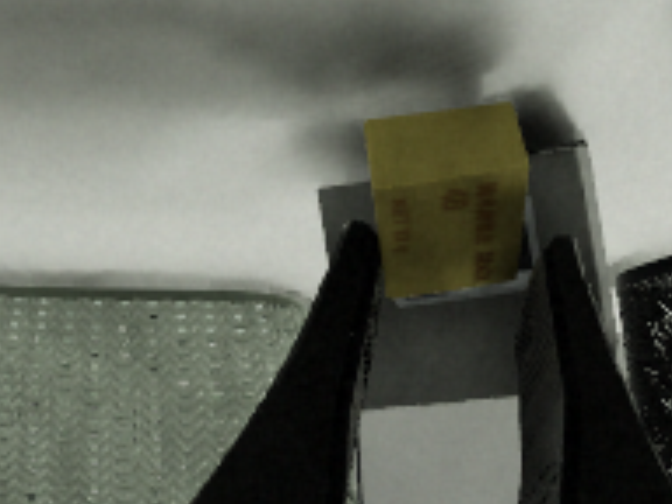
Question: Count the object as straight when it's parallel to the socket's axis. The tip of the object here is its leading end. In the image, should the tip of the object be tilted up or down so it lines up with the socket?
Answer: up
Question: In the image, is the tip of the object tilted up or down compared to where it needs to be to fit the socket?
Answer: down
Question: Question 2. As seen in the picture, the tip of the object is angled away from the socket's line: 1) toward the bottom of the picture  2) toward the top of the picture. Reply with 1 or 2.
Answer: 1
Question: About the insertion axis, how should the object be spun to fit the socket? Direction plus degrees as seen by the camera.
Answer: CW 4.6°
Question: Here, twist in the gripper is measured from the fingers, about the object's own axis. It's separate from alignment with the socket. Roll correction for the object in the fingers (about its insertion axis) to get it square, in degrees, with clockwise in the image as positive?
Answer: 12.0°
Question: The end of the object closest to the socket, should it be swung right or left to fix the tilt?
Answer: It should be swung right.
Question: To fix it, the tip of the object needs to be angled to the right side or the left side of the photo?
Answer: It needs to be angled to the right side.
